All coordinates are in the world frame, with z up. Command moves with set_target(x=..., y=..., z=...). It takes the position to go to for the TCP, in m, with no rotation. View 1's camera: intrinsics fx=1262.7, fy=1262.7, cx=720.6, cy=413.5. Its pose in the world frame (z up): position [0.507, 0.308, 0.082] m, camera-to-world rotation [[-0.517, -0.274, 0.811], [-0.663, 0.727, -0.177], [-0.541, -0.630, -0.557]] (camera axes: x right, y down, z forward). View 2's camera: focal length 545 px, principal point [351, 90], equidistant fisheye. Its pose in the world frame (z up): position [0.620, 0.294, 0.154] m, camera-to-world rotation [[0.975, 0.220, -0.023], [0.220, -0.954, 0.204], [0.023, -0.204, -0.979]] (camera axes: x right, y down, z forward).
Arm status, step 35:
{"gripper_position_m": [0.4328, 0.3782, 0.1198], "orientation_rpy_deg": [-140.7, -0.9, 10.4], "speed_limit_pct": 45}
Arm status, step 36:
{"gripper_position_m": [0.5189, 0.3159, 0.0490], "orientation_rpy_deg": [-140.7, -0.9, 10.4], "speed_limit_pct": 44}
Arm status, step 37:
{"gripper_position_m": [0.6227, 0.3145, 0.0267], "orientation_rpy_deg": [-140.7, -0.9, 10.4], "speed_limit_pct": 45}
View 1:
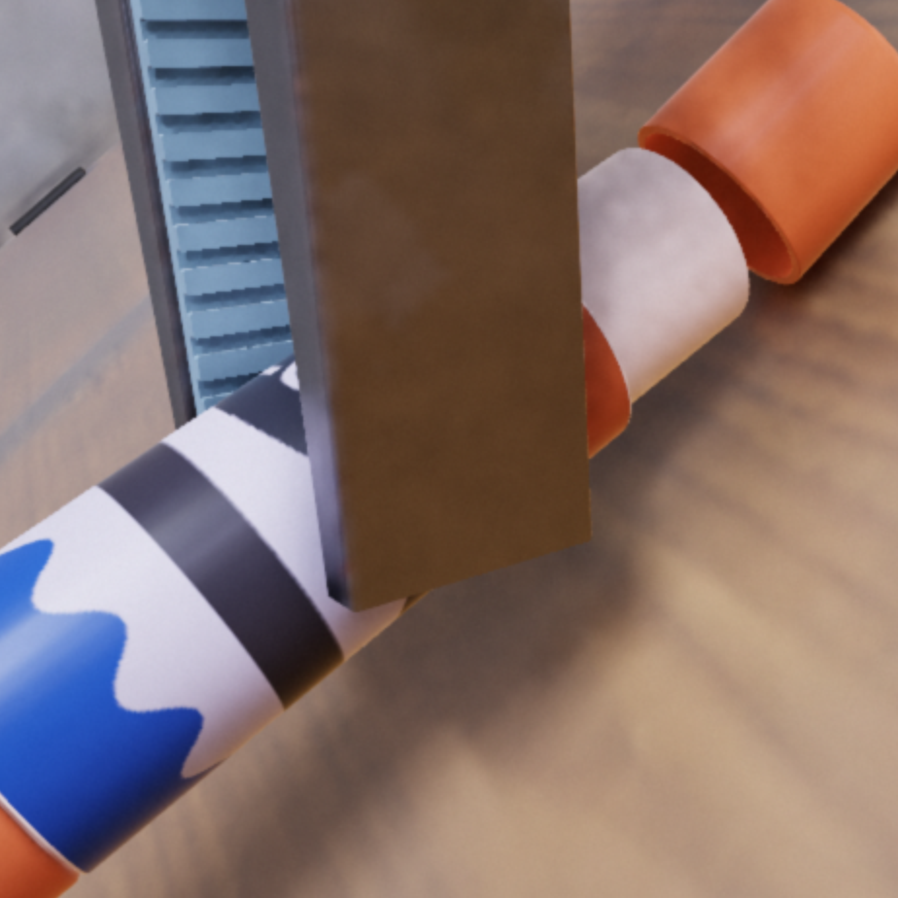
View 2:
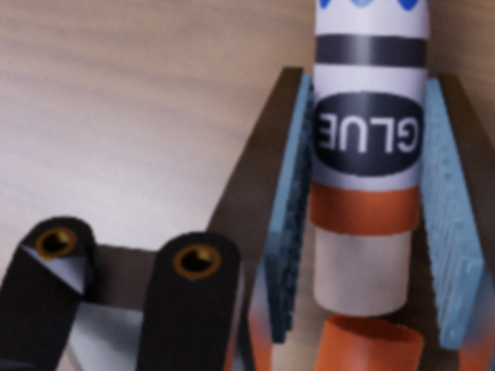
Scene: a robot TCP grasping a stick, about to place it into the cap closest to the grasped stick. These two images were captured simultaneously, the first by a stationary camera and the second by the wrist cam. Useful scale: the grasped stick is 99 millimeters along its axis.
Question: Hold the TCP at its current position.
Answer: set_target(x=0.6227, y=0.3145, z=0.0267)
